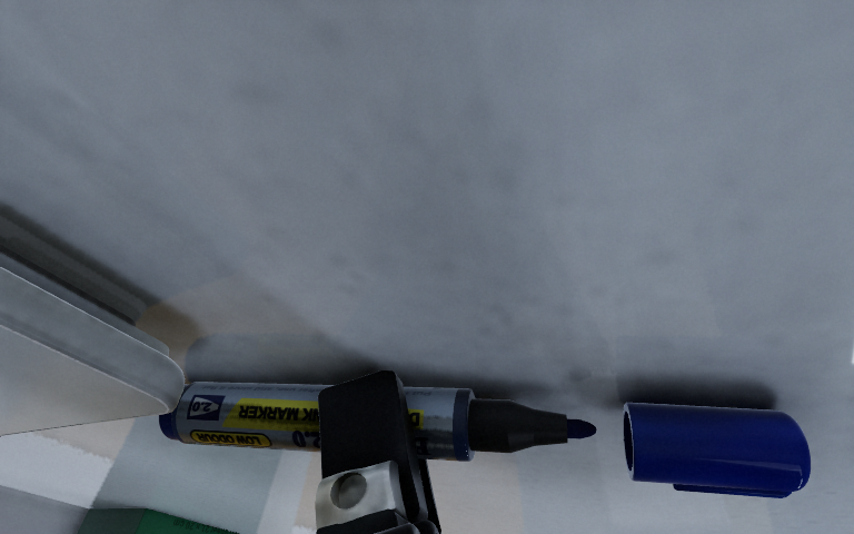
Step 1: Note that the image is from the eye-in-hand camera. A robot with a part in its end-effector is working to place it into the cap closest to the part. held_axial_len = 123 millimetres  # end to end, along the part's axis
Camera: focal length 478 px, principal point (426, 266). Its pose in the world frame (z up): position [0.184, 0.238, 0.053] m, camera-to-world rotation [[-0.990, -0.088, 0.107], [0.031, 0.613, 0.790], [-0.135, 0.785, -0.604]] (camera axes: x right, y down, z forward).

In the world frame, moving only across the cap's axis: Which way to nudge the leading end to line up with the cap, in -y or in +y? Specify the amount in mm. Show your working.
Move down in the image ≈ 2.1 mm, along [-0.06, 0.33, 0.94]
Move away from the camera ≈ 0.2 mm, along [-0.17, 0.92, -0.34]
y: 2.1 × 0.33 + 0.2 × 0.92 = 0.9 mm
=> 0.9 mm +y
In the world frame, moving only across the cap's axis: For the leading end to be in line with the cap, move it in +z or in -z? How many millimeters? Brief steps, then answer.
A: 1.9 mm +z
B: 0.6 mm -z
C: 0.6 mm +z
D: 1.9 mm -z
Move down in the image ≈ 2.1 mm, along [-0.06, 0.33, 0.94]
Move away from the camera ≈ 0.2 mm, along [-0.17, 0.92, -0.34]
z: 2.1 × 0.94 + 0.2 × -0.34 = 1.9 mm
=> A
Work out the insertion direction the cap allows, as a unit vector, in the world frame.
[-0.98, -0.18, 0.00]
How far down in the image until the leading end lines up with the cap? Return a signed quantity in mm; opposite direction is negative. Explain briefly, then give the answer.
Leading end at (596, 429), cap at (628, 440)
Gap along the axis ≈ 7.0 mm
Pushed straight in, it lands at (627, 431)
Its miss has a component of 9.0 px up in the image
Scale that way ≈ 4.4 px/mm
Offset = 9.0 / 4.4 = 2.0 mm
=> +2.0
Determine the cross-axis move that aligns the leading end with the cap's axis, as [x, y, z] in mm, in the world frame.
[-0.2, 0.9, 1.9]
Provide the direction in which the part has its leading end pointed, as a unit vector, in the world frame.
[-0.98, -0.20, -0.01]
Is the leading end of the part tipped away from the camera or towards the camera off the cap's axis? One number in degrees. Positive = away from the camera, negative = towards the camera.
-1
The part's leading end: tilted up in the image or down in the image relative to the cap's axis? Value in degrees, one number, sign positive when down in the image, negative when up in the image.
-1
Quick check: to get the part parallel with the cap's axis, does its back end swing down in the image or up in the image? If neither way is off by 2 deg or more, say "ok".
ok
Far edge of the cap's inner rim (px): (624, 440)
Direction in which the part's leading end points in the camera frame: [0.97, -0.04, -0.25]
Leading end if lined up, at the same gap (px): (597, 438)
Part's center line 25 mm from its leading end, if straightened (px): (494, 424)
